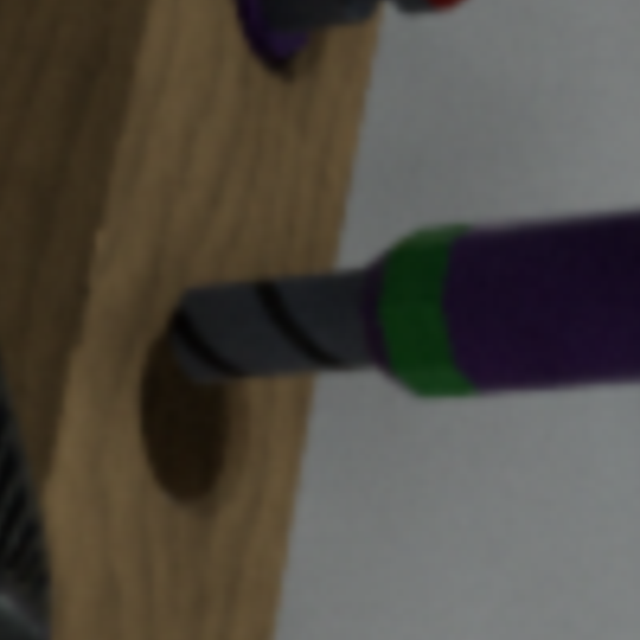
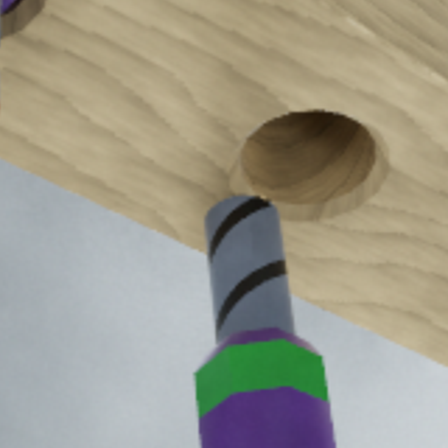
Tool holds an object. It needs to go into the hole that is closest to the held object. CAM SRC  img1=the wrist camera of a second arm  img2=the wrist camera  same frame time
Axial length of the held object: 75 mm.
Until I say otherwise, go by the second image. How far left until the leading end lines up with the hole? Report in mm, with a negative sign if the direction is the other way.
-8.7
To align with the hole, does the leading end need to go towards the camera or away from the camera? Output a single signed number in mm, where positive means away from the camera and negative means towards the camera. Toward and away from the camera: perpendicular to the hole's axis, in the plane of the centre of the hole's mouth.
-2.9
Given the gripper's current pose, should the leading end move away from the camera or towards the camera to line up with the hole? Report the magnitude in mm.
2.9 mm towards
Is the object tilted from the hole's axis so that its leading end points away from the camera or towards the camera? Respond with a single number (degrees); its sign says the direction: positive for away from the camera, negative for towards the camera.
0
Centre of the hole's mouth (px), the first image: (196, 414)
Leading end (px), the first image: (171, 337)
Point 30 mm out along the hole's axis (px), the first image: (477, 388)
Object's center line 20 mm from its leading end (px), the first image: (360, 319)
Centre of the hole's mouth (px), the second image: (309, 168)
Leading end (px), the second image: (239, 201)
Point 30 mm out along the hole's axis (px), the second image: (337, 374)
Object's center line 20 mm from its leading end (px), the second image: (255, 335)
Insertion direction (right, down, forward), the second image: [-0.14, -0.81, 0.57]
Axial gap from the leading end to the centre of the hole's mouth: 1.5 mm
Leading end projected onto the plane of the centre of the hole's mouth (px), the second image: (238, 192)
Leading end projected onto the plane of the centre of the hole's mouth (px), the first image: (158, 338)
